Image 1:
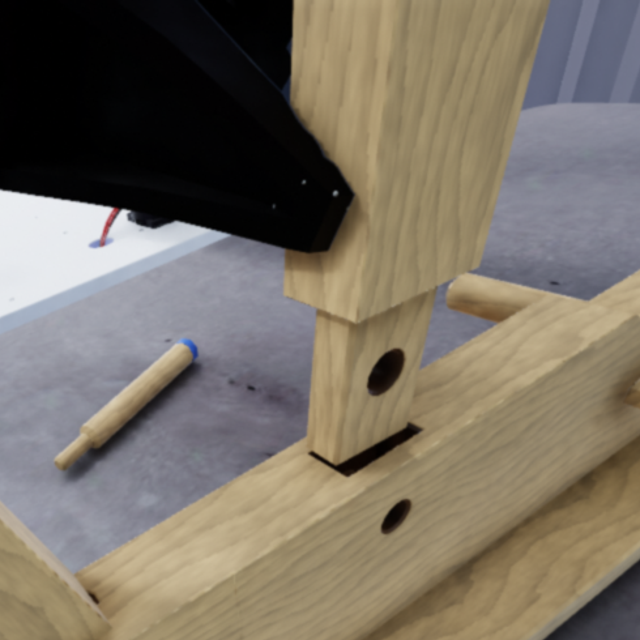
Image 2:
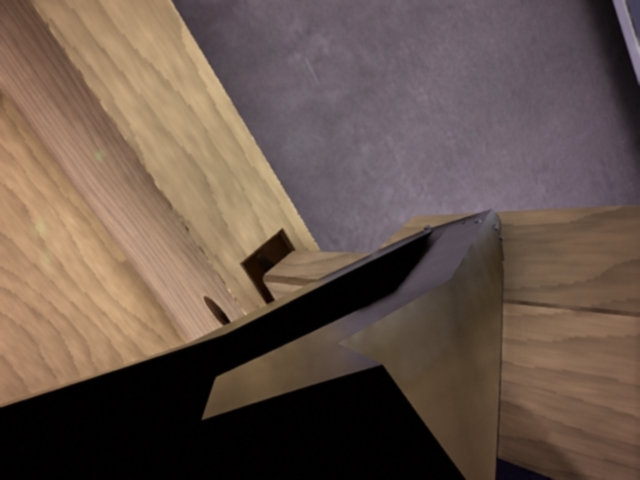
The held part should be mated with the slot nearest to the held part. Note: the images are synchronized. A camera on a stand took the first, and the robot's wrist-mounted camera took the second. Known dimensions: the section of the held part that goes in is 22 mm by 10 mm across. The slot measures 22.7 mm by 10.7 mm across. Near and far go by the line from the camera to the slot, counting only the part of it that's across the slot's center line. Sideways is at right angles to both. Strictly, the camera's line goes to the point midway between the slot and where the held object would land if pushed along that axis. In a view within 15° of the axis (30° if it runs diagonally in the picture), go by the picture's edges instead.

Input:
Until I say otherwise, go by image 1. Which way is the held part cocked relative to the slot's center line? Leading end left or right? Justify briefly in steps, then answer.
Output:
Leading end at (355, 438)
50 mm back along its center line: (391, 199)
If it were straight, that would be at (377, 202)
The difference has a component of 13.3 px right
At about 6.58 px/mm, that's 13.3 / 6.58 = 2.0 mm
Its back end leans asin(2.0 / 50) = 2° that way, so its leading end points left
=> left
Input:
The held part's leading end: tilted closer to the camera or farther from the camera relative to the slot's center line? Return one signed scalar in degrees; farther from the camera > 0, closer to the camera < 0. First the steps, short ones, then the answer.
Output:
Leading end at (355, 438)
50 mm back along its center line: (391, 199)
If it were straight, that would be at (377, 202)
The difference has a component of 2.3 px farther from the camera
At about 1.99 px/mm, that's 2.3 / 1.99 = 1.2 mm
Its back end leans asin(1.2 / 50) = 1° that way, so its leading end points closer to the camera
=> -1
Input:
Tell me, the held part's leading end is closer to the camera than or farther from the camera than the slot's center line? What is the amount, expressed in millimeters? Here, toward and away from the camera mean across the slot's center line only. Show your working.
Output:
Image 1: leading end at (355, 438), slot at (365, 441)
Image 2: leading end at (303, 304), slot at (290, 291)
Let g be the gap along the axis, d the offset away from image 1's camera, and s the offset to the right in image 1
s ≈ -2.2 mm
In image 1 it looks 0.4 mm out along the axis: 0.79 g + 0.61 d + 0.01 s = 0.4
In image 2 it looks 3.1 mm out along the axis: 0.53 g - 0.85 d + 0.02 s = 3.1
Solving: g = 2.3 mm, d = -2.3 mm
=> closer, 2.3 mm
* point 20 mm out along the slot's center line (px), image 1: (373, 365)
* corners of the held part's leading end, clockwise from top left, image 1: (302, 448), (373, 411), (408, 429), (335, 469)
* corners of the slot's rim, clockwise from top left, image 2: (242, 264), (282, 230), (334, 315), (299, 350)
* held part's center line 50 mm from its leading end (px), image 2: (488, 335)
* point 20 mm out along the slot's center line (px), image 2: (346, 303)
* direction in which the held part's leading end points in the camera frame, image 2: [-0.54, 0.00, 0.84]
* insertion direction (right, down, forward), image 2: [-0.55, -0.04, 0.83]
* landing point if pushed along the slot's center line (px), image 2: (297, 303)
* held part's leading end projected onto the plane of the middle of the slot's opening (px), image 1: (354, 446)
